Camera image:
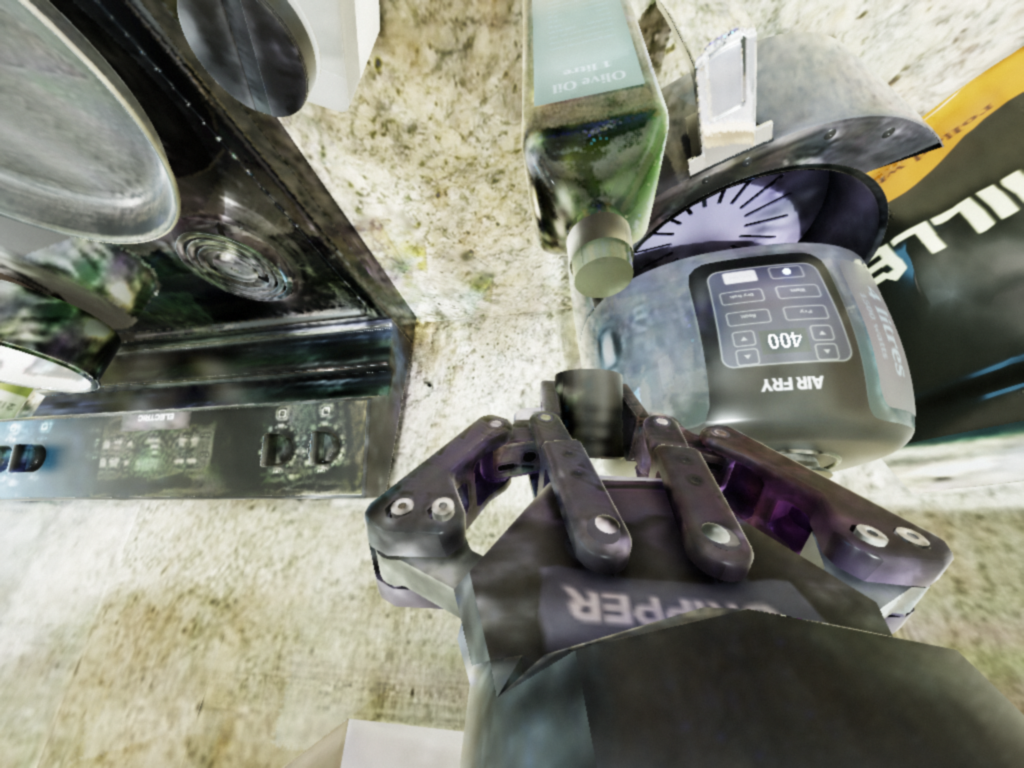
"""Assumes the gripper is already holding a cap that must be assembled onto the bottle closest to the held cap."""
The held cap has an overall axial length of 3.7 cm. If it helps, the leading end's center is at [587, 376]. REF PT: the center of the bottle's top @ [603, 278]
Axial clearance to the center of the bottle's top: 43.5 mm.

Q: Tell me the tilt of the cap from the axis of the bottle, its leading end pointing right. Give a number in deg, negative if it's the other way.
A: 6
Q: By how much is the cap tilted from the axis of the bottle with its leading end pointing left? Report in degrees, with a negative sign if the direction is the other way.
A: -6
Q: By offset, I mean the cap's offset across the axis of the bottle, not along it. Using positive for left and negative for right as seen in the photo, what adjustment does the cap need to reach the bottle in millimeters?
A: -12 mm
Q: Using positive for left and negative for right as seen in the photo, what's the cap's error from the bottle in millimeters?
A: +12 mm
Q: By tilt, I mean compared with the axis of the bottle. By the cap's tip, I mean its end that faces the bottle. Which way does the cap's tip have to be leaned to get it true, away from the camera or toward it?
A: Away
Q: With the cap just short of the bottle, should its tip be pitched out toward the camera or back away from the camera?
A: Back away from the camera
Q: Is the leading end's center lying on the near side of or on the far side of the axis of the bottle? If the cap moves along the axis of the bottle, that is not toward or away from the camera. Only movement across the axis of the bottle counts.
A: Far side
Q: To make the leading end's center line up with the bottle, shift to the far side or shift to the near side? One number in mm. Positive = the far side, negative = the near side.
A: -15
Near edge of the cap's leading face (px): [584, 368]
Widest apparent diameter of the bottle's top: 61 px
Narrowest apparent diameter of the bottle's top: 40 px
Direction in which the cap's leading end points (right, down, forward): [0.05, -0.98, 0.20]
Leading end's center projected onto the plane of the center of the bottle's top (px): [580, 303]
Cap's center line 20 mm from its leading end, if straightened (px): [591, 416]
